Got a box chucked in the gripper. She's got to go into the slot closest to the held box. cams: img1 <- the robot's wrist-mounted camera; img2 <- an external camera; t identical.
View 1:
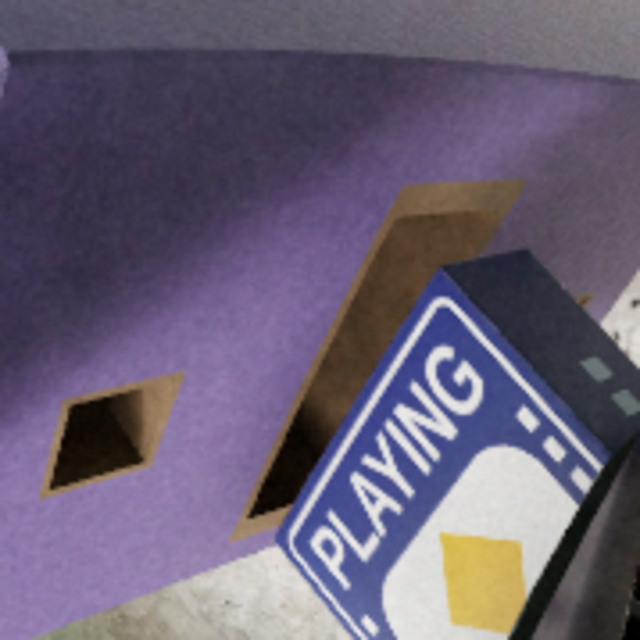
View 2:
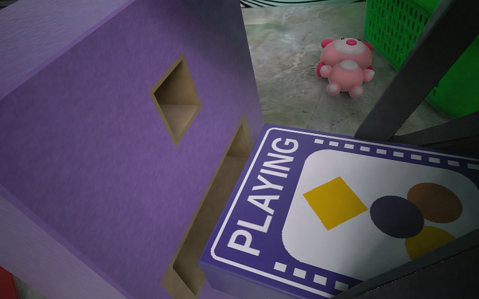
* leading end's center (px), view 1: (387, 400)
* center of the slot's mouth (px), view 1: (363, 372)
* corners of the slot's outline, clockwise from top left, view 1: (395, 216), (502, 208), (341, 488), (246, 520)
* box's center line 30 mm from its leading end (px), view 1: (515, 549)
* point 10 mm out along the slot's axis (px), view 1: (401, 416)
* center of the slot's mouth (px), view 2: (221, 200)
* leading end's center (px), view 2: (240, 196)
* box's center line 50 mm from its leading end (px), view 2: (392, 234)
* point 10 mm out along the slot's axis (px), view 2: (246, 204)
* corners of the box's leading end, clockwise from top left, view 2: (264, 122), (268, 155), (210, 288), (195, 262)
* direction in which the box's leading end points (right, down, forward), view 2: [-0.92, -0.17, 0.36]
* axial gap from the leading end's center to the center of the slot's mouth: 7.6 mm
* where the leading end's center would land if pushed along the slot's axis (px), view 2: (221, 193)
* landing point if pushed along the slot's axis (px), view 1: (358, 366)
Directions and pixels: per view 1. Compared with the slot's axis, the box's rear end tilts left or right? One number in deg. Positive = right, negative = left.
0
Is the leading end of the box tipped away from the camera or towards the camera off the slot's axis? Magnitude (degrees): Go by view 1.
towards, 5°
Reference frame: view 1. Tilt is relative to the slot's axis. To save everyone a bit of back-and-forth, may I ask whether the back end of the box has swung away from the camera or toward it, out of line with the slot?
Away
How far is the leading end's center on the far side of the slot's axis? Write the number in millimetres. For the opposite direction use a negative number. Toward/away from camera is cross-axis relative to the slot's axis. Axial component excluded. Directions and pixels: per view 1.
-2.5
